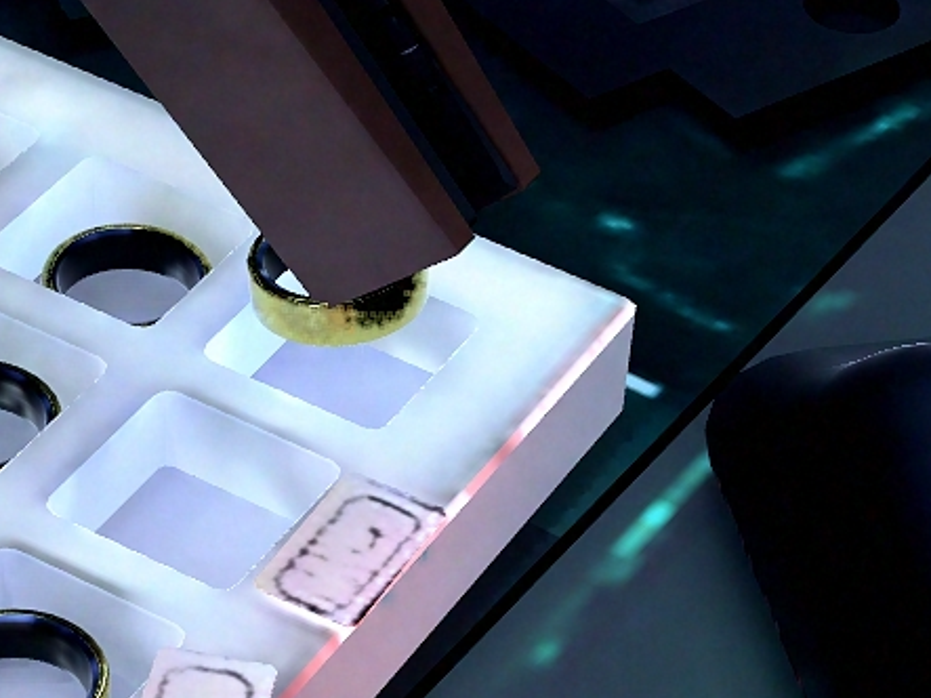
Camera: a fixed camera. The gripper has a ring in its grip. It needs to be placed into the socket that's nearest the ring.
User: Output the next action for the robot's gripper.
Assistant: Swing the ring's rear end 8 deg right and 4 deg toward the camera, pivoting on its bottom. Then push it straight in.
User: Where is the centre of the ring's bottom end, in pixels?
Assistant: [340, 297]
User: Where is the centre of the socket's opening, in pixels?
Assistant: [343, 336]
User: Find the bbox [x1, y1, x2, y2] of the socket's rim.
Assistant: [200, 246, 483, 432]
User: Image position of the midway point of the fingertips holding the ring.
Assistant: [427, 236]
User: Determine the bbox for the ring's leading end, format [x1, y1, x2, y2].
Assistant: [252, 246, 429, 350]
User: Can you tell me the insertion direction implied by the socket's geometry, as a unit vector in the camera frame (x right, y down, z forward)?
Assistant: [-0.09, 0.77, 0.64]
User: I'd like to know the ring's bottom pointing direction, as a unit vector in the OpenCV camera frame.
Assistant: [0.04, 0.81, 0.58]
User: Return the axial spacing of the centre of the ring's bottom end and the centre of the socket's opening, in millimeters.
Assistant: 7.1
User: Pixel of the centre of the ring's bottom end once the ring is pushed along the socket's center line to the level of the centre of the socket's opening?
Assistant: [338, 338]
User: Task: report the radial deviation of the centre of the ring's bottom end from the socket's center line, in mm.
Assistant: 0.9
